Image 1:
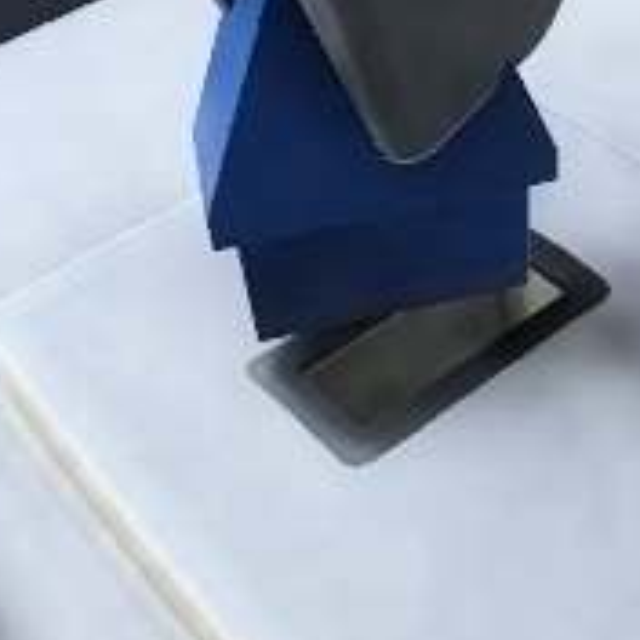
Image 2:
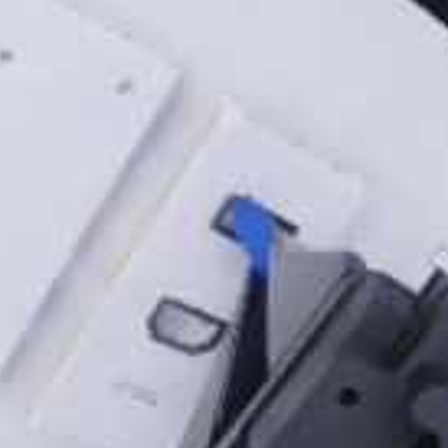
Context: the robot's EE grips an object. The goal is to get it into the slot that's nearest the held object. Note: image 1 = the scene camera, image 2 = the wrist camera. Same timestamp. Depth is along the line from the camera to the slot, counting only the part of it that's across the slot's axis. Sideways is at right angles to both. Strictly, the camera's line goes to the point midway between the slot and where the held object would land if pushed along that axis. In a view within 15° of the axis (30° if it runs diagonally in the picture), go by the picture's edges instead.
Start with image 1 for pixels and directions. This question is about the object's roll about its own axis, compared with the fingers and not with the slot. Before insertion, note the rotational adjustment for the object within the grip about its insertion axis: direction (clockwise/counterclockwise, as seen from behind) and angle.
Counterclockwise, 28°
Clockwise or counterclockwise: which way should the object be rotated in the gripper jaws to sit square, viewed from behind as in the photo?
Counterclockwise
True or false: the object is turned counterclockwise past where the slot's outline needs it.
False
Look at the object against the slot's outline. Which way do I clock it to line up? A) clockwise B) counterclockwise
B
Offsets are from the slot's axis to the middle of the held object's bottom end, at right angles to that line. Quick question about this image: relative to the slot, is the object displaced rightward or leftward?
It's displaced leftward.
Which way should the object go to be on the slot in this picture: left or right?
right
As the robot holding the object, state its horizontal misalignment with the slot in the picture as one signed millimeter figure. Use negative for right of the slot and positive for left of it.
+3.3 mm
